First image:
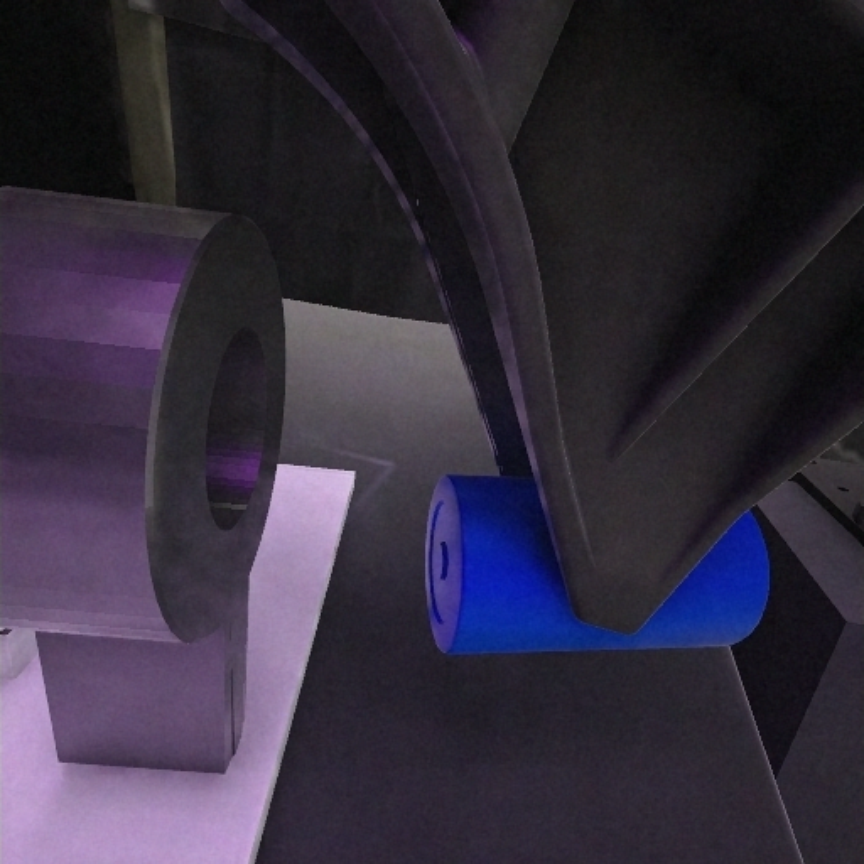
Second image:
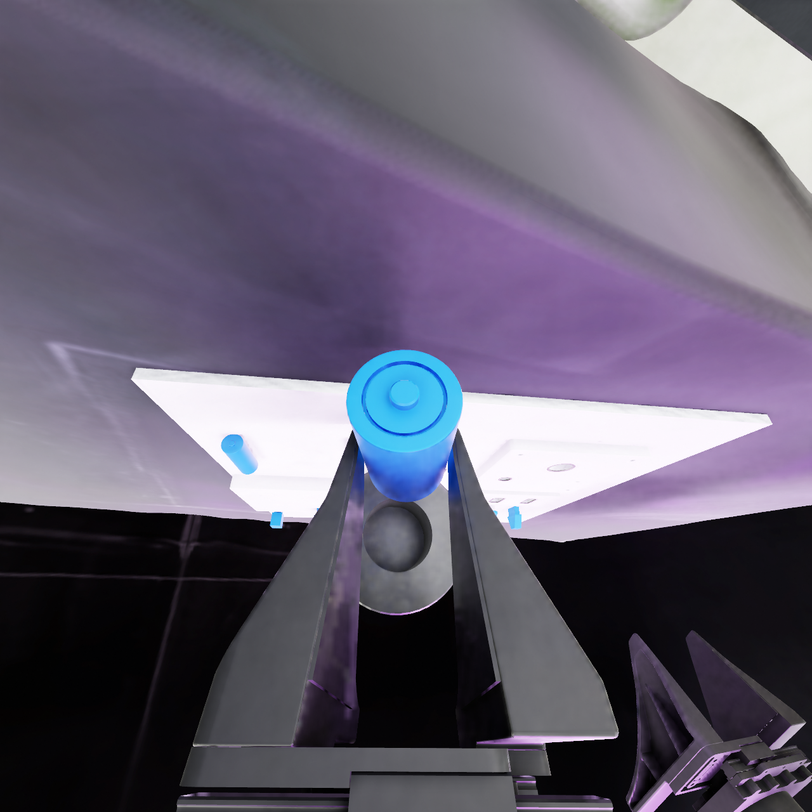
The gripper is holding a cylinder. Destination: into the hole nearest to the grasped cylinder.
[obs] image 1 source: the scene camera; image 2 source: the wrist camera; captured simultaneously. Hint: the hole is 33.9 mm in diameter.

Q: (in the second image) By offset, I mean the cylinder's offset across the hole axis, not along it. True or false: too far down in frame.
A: False
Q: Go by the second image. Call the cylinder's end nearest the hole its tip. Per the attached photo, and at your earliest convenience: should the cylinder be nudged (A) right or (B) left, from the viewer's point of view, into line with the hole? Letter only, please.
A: A
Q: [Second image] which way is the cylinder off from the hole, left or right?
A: left
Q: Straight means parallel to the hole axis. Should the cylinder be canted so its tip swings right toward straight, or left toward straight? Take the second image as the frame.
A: Left
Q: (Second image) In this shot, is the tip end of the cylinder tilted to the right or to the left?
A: It's tilted to the right.
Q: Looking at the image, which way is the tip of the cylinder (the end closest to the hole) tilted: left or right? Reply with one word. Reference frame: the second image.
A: right
